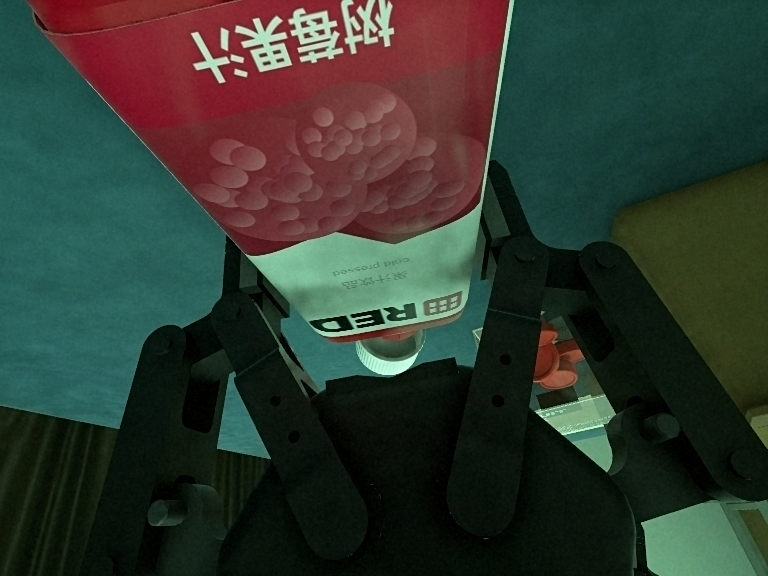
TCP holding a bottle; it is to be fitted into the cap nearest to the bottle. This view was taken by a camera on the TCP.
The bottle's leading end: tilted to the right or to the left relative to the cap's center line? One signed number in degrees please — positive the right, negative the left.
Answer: 11

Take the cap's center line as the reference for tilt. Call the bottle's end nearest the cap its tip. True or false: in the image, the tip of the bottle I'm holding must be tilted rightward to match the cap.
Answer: False

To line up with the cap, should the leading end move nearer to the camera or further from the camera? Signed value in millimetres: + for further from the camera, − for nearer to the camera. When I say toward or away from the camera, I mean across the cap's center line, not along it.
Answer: -1.4

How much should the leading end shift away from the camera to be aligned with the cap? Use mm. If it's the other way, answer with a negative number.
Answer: -1.4

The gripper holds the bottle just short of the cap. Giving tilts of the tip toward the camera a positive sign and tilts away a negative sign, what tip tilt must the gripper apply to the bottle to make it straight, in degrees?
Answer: +13°

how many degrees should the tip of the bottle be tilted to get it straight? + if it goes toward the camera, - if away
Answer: +13°

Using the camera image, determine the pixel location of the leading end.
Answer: (395, 309)

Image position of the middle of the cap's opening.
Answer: (391, 328)

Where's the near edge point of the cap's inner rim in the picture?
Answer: (383, 357)

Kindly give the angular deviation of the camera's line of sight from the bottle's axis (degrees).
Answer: 22°

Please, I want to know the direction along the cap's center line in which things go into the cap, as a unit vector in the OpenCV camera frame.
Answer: [-0.12, 0.54, 0.83]

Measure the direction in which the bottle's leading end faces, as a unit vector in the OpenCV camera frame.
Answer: [0.13, 0.40, 0.91]
